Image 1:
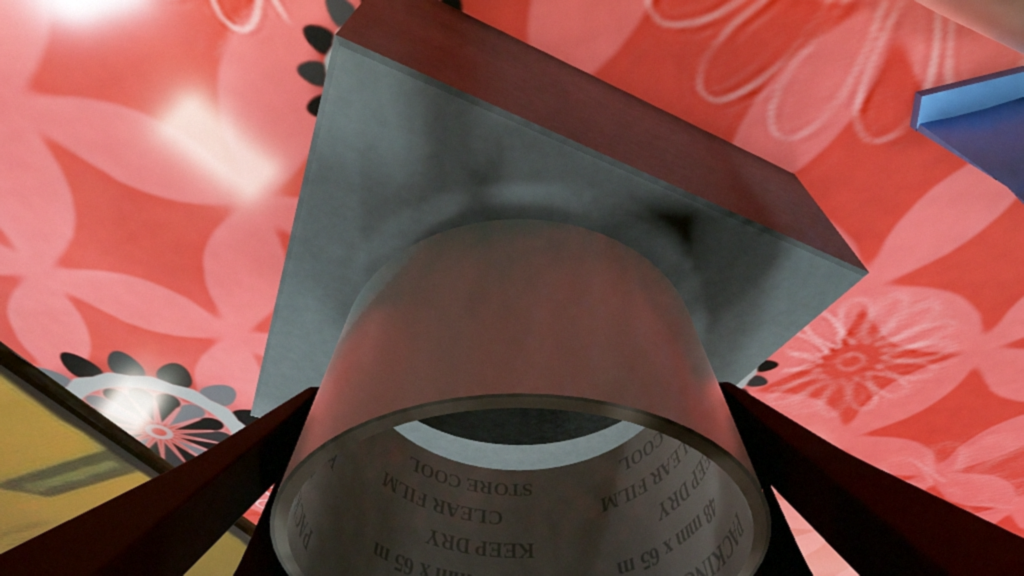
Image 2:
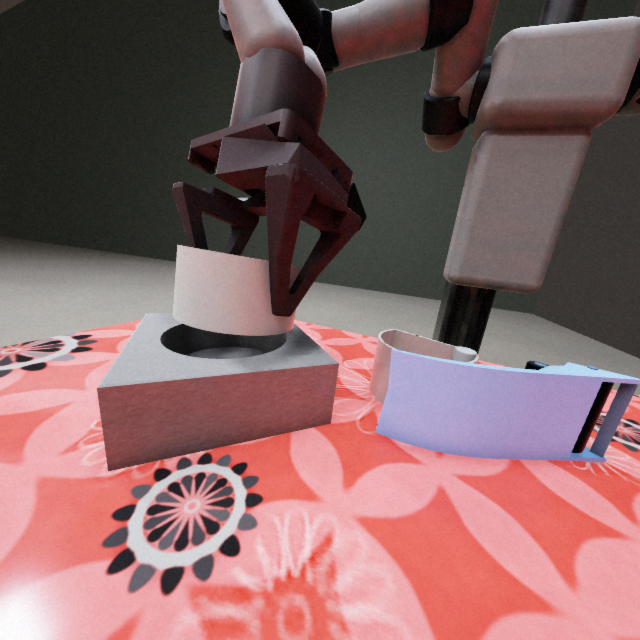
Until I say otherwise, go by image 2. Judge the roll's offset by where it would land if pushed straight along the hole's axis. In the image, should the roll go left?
Yes
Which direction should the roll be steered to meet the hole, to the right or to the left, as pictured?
It should be steered to the left.
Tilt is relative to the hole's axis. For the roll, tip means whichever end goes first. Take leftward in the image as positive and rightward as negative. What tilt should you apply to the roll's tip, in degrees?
-5°
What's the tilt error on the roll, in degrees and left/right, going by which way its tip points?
5° left
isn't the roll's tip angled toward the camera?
yes
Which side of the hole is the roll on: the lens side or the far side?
the far side
